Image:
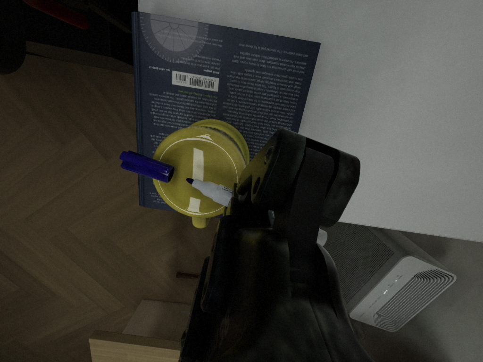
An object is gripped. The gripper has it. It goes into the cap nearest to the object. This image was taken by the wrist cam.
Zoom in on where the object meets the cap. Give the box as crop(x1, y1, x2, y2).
crop(130, 100, 230, 200)
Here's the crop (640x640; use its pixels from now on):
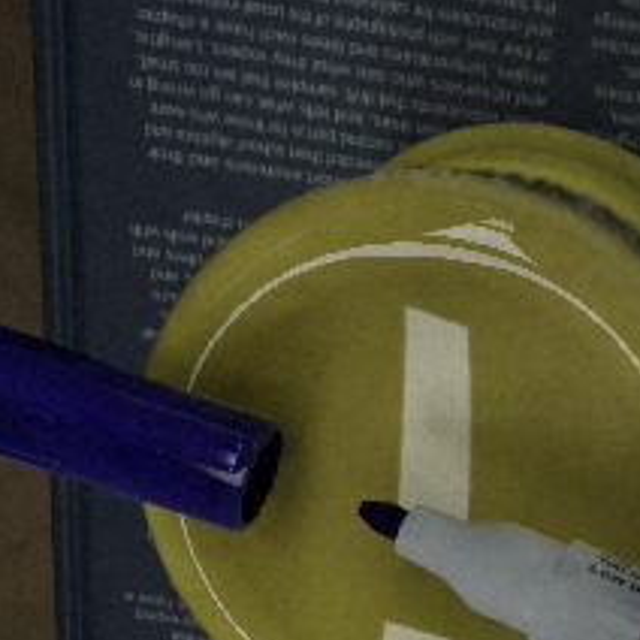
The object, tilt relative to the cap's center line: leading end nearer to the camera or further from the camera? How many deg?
11° further
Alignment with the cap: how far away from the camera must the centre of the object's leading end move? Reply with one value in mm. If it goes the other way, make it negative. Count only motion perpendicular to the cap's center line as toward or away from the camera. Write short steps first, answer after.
Leading end at (358, 506), cap at (261, 477)
Gap along the axis ≈ 13.2 mm
Pushed straight in, it lands at (259, 473)
Its miss has a component of 3.0 px nearer to the camera
Scale that way ≈ 1.87 px/mm
Offset = 3.0 / 1.87 = 1.6 mm
Answer: +1.6
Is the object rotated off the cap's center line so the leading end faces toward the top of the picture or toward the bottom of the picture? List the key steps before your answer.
Leading end at (358, 506)
30 mm back along its center line: (564, 597)
If it were straight, that would be at (574, 578)
The difference has a component of 20.7 px toward the bottom of the picture
At about 7.58 px/mm, that's 20.7 / 7.58 = 2.7 mm
Its rear end leans asin(2.7 / 30) = 5° that way, so its leading end points toward the top of the picture
Answer: up
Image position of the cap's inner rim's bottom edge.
(244, 525)
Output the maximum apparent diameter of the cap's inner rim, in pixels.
100
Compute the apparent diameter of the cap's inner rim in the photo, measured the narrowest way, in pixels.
24
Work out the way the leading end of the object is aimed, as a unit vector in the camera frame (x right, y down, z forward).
[-0.92, -0.39, 0.08]
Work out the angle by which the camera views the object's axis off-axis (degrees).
70
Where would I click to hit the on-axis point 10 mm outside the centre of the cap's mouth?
(335, 502)
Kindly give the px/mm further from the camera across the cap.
1.8
